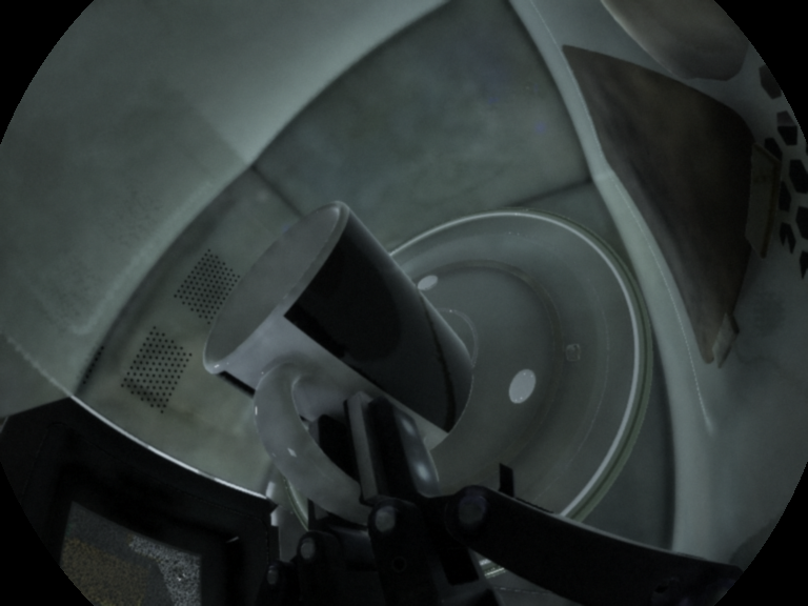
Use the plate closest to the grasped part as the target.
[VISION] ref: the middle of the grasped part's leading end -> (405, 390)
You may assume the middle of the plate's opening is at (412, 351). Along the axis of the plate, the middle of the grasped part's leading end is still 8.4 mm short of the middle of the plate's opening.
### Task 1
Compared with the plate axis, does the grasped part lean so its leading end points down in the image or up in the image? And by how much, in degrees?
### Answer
1° down
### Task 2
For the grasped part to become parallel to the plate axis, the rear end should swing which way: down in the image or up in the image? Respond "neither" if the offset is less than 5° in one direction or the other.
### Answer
neither
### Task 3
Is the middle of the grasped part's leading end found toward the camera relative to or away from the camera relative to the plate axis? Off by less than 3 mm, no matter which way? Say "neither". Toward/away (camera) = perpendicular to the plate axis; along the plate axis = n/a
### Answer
Toward
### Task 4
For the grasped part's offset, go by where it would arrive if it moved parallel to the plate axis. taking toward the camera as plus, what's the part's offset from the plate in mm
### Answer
+25.6 mm
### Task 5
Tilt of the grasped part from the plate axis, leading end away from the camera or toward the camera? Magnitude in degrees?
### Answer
1° away
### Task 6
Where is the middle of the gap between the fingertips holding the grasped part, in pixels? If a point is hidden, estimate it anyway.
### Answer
(353, 420)
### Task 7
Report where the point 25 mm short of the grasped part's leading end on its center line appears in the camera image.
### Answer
(376, 369)
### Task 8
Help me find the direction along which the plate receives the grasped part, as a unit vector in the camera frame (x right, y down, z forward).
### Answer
[0.58, 0.60, 0.56]
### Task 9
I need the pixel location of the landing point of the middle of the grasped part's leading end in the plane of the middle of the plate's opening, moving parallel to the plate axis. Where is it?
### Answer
(413, 396)
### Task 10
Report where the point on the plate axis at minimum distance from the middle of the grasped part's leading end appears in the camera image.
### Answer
(404, 344)
